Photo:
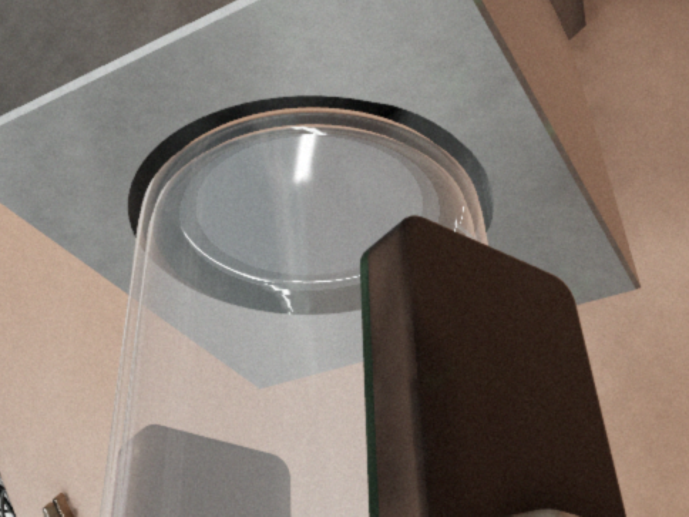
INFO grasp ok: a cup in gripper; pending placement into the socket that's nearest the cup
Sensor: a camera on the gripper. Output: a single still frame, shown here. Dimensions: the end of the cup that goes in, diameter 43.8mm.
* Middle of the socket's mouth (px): [309, 222]
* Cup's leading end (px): [308, 209]
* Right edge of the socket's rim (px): [492, 220]
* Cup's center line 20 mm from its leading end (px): [312, 345]
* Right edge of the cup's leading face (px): [465, 206]
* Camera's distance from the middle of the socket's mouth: 11.8 cm
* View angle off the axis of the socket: 54°
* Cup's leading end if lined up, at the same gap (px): [309, 223]
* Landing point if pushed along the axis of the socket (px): [308, 207]
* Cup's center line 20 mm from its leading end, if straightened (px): [309, 345]
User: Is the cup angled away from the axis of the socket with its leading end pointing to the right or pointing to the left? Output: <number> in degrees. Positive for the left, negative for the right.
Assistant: 1
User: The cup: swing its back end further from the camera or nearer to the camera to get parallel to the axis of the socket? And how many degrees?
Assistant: 0°
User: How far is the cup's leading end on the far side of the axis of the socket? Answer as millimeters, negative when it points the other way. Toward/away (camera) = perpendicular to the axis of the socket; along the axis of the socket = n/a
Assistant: -3.2
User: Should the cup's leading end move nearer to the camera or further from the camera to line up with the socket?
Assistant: Further
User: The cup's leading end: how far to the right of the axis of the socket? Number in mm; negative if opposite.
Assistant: -0.1
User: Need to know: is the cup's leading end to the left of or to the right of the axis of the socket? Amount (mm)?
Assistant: 0.1 mm left
